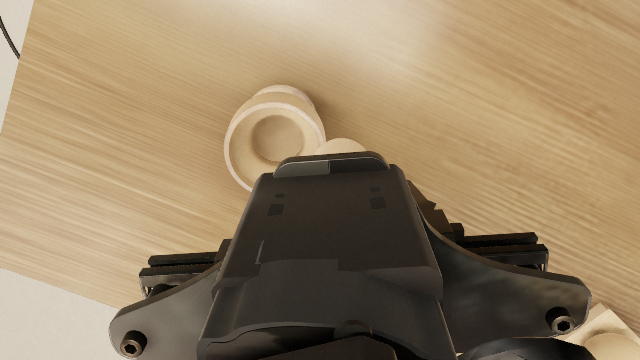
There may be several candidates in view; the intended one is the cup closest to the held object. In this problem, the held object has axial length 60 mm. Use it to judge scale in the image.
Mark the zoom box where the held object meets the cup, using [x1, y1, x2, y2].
[170, 0, 510, 340]
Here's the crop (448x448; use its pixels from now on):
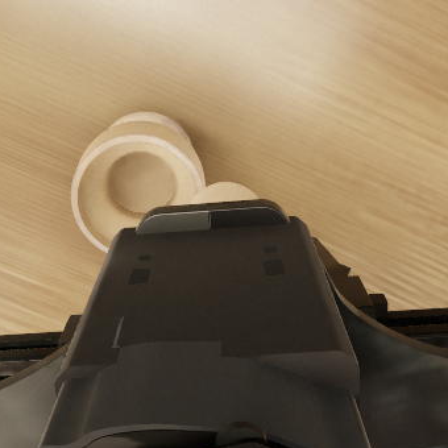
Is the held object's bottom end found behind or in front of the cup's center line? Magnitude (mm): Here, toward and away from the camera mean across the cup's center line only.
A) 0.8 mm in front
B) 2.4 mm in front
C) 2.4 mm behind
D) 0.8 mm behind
B
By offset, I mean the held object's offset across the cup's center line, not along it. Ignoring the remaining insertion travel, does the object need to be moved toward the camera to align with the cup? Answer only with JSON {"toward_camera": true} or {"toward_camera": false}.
{"toward_camera": false}
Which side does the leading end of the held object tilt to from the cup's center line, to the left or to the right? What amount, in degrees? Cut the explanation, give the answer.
4° right
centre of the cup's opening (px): (137, 200)
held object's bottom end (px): (225, 219)
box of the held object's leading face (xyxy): [186, 181, 265, 255]
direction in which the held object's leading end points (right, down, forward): [0.05, -0.37, 0.93]
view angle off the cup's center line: 19°
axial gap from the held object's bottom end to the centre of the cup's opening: 26.0 mm
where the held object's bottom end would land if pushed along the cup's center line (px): (220, 194)
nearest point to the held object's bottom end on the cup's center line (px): (132, 226)
